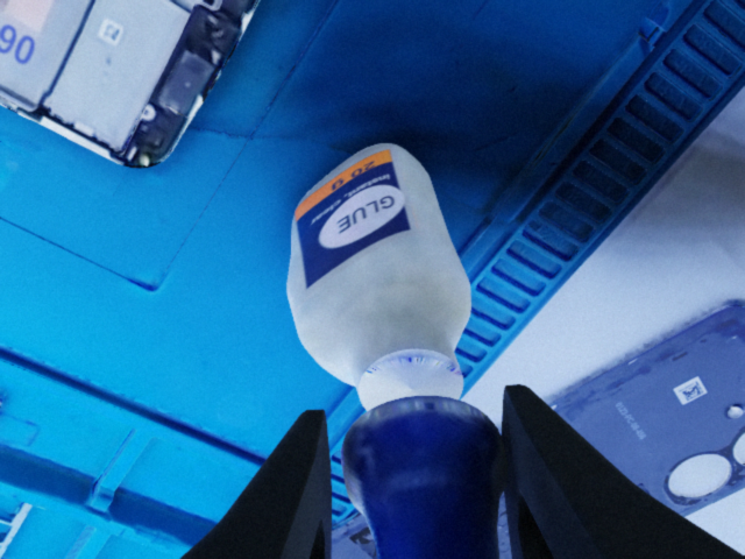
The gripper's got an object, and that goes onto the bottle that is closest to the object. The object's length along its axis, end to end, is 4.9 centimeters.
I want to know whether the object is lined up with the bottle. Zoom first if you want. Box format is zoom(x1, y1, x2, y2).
zoom(210, 169, 600, 559)
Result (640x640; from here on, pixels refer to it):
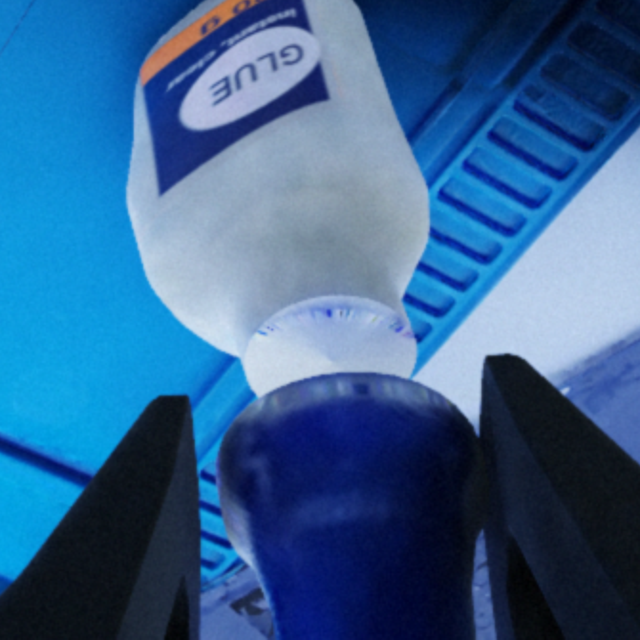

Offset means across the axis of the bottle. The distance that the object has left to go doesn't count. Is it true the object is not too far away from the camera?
Yes

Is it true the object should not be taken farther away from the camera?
No
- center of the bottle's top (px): (330, 362)
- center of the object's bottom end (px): (347, 460)
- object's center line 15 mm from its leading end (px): (369, 603)
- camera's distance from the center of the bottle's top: 13.7 cm
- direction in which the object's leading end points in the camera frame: [-0.06, -0.55, 0.83]
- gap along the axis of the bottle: 21.4 mm
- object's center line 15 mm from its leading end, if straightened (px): (374, 598)
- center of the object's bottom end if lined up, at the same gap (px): (360, 516)
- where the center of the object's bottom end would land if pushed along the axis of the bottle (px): (317, 309)
